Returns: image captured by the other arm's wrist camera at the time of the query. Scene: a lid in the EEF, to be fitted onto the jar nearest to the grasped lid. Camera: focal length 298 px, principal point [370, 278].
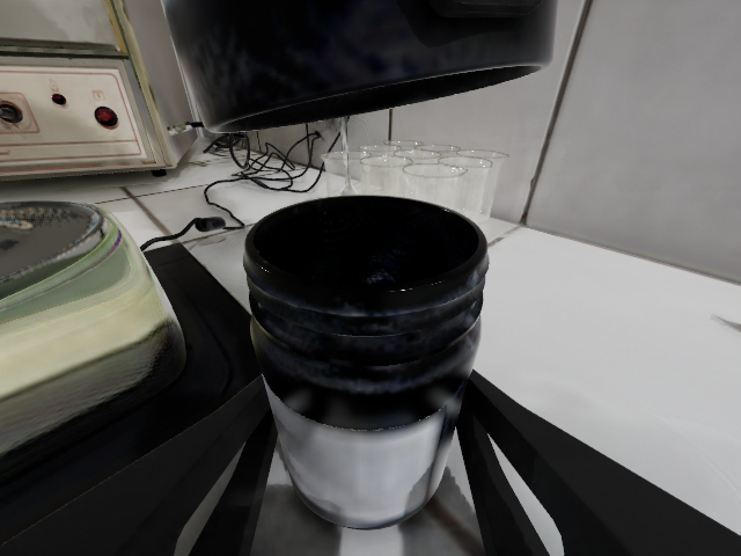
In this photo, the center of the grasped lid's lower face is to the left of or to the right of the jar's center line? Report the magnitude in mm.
1.1 mm right
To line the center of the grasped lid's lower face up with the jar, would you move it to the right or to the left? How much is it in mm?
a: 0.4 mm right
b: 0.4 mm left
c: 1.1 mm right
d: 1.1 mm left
d
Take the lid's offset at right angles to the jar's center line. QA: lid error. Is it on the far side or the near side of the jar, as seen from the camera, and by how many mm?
Far side, 2.4 mm
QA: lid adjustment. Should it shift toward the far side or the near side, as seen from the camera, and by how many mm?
Near side, 2.4 mm
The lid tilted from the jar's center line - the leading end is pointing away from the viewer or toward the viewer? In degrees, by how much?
5 deg toward
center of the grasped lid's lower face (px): [371, 105]
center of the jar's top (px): [366, 226]
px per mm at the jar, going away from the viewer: 1.5
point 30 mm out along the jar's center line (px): [366, 82]
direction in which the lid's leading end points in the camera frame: [0.16, 0.88, 0.45]
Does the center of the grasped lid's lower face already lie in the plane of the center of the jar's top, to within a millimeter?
no
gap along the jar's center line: 26.1 mm
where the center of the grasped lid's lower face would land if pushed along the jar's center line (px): [370, 223]
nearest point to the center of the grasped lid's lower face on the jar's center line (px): [366, 105]
